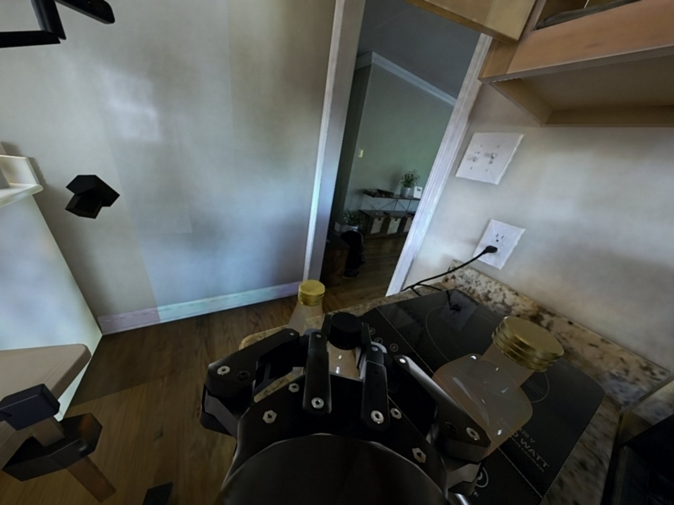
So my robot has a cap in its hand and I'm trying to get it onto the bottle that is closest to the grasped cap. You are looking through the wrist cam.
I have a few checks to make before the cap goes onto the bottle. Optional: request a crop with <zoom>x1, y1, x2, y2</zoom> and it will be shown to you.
<zoom>300, 290, 400, 390</zoom>
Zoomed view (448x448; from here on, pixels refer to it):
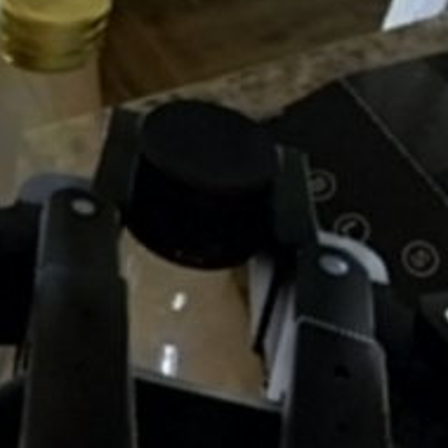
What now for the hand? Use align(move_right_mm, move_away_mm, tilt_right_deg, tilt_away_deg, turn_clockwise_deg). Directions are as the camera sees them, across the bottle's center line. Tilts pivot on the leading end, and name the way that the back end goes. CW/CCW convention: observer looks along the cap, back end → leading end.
align(-1.7, 3.5, 1, -12, 0)
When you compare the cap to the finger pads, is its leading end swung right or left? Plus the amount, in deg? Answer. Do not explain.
0°
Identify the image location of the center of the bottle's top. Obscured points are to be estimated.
[182, 216]
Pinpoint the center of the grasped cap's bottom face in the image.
[191, 216]
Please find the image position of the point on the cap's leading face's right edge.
[262, 239]
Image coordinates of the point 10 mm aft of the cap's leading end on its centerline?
[201, 174]
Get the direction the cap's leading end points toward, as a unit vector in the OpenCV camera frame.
[-0.20, 0.95, 0.25]
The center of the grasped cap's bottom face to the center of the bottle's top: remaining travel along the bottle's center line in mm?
4.6 mm
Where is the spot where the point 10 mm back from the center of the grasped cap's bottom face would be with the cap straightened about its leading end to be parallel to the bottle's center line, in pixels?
[200, 181]
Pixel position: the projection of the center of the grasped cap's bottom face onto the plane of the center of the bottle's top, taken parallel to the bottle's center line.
[186, 232]
